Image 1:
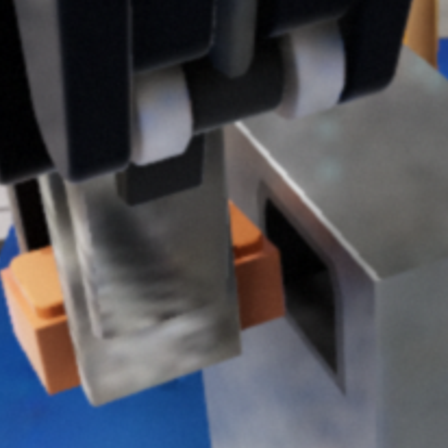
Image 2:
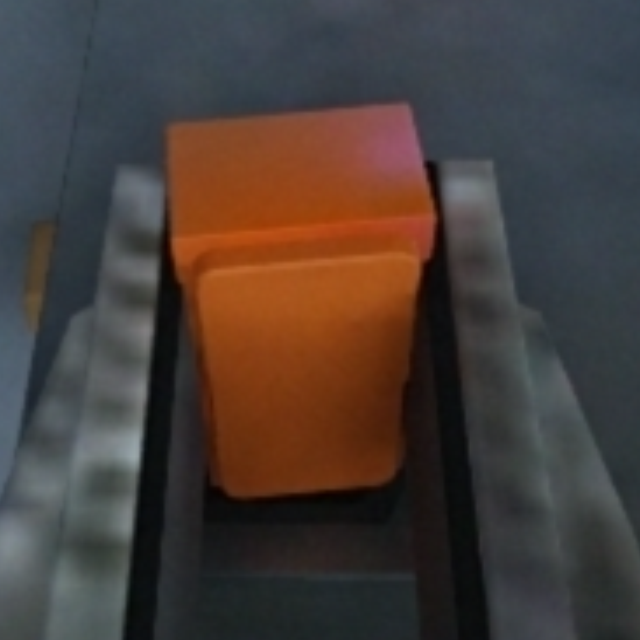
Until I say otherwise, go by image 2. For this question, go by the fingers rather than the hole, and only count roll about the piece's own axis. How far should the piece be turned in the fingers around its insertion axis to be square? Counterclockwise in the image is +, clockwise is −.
-6°

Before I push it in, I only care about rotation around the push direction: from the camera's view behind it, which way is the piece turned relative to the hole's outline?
Counterclockwise

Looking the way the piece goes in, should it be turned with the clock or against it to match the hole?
With it

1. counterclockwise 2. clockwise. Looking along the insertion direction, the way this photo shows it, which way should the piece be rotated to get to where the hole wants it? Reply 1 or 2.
2

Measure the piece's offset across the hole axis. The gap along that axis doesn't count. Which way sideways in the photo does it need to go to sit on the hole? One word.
left

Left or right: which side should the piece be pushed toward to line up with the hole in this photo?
left

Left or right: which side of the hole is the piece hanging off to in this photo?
right

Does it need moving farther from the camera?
Yes.

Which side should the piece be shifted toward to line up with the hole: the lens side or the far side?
the far side

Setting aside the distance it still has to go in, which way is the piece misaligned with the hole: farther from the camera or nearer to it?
Nearer
